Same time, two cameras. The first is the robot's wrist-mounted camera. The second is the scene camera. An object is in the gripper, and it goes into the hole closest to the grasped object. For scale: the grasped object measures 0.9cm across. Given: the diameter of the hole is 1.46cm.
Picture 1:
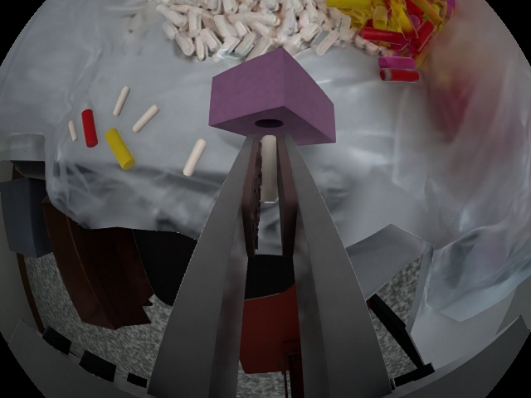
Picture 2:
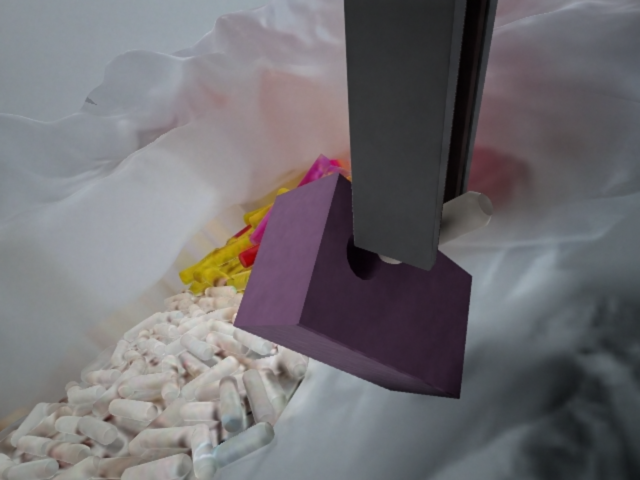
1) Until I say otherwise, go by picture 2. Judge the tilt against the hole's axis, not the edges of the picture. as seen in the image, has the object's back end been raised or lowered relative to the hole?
it's been raised.
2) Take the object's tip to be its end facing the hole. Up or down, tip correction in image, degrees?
Up 10.7°
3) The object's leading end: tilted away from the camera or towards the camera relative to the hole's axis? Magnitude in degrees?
4.5 degrees away
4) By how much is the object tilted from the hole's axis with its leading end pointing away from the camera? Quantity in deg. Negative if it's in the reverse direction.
4.5
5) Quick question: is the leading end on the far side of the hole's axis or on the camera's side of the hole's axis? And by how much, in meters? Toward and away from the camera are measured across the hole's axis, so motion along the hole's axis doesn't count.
0.0003 m to the far side
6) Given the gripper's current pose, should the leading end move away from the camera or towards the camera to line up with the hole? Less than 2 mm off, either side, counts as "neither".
neither
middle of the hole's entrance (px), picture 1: [269, 123]
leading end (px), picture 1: [269, 137]
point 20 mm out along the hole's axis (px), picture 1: [268, 162]
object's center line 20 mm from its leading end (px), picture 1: [269, 175]
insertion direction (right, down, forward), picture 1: [0.01, -1.00, -0.05]
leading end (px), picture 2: [384, 251]
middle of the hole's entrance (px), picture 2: [364, 254]
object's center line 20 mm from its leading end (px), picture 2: [440, 225]
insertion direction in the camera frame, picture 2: [-0.66, 0.16, 0.73]
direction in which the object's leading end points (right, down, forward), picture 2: [-0.56, 0.33, 0.76]
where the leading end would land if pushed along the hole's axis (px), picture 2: [365, 254]
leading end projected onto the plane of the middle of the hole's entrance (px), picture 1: [269, 123]
